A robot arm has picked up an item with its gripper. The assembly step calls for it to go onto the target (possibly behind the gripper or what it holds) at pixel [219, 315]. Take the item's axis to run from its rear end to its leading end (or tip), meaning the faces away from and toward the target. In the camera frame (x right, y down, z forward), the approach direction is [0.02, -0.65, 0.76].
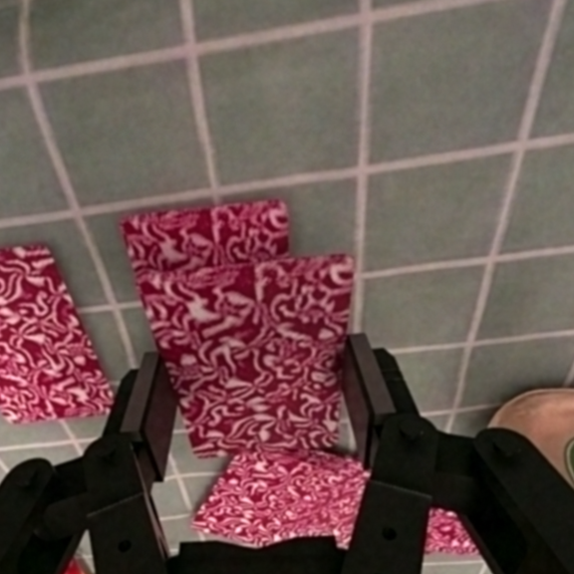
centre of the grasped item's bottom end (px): [255, 372]
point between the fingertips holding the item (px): [255, 369]
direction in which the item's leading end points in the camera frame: [-0.02, -0.73, 0.69]
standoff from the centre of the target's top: 36.4 mm
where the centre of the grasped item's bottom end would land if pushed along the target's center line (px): [253, 311]

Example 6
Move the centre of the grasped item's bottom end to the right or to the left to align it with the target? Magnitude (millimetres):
left, 13.5 mm

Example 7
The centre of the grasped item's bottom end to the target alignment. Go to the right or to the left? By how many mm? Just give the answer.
left, 13.5 mm

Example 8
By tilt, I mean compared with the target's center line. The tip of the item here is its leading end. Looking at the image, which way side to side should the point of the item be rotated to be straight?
Right

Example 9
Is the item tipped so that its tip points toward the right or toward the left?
Its tip points toward the left.

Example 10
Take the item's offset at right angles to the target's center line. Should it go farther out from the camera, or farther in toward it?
Farther out from the camera, 2.1 mm.

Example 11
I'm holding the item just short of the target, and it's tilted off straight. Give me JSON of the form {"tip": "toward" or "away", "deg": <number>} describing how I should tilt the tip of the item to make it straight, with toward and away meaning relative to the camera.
{"tip": "away", "deg": 6.1}

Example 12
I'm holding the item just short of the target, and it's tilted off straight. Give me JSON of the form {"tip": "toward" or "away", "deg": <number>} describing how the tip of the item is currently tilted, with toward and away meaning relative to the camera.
{"tip": "toward", "deg": 6.1}
